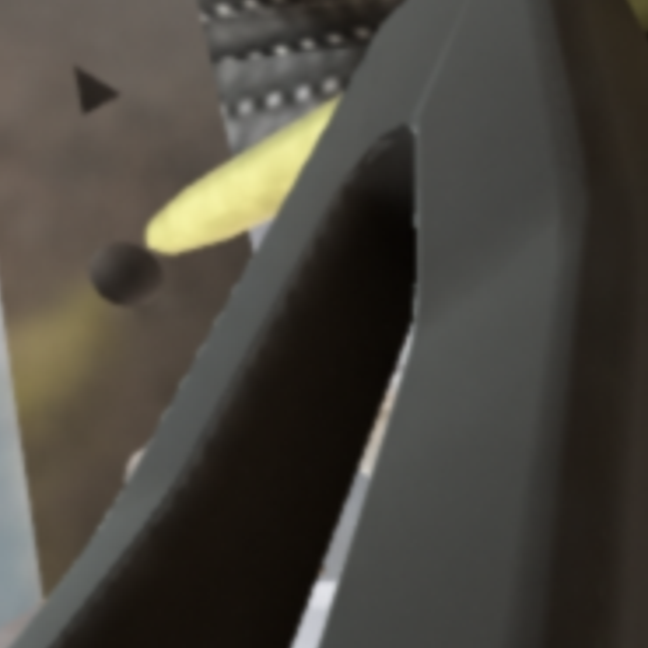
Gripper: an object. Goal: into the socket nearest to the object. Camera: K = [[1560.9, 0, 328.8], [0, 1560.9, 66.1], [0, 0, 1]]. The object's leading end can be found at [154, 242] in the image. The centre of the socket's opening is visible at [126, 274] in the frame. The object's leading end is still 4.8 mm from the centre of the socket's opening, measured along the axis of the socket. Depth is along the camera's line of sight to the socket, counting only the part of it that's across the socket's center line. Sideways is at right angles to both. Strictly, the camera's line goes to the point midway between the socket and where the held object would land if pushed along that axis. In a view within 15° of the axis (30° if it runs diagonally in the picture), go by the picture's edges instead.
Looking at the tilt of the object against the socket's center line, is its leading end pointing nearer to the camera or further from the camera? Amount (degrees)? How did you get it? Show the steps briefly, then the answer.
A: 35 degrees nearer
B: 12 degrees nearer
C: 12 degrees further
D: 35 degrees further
Leading end at [154, 242]
20 mm back along its center line: [270, 178]
If it were straight, that would be at [288, 125]
The difference has a component of 42.5 px nearer to the camera
At about 9.89 px/mm, that's 42.5 / 9.89 = 4.3 mm
Its back end leans asin(4.3 / 20) = 12° that way, so its leading end points further from the camera
Answer: C
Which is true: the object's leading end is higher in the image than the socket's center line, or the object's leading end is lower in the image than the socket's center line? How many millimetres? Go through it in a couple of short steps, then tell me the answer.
Leading end at [154, 242], socket at [126, 274]
Gap along the axis ≈ 4.8 mm
Pushed straight in, it lands at [126, 266]
Its miss has a component of 6.2 px toward the top of the picture
Scale that way ≈ 12.06 px/mm
Offset = 6.2 / 12.06 = 0.5 mm
Answer: 0.5 mm higher
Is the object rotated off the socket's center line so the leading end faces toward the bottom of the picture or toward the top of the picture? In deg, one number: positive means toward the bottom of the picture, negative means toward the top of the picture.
-6
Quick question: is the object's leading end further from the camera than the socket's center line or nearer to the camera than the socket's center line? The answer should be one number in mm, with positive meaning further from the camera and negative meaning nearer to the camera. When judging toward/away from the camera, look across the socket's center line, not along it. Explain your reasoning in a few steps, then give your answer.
Leading end at [154, 242], socket at [126, 274]
Gap along the axis ≈ 4.8 mm
Pushed straight in, it lands at [126, 266]
Its miss has a component of 4.8 px further from the camera
Scale that way ≈ 9.66 px/mm
Offset = 4.8 / 9.66 = 0.5 mm
Answer: 0.5
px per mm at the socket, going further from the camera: 9.7
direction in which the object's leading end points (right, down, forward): [-0.50, 0.31, 0.81]
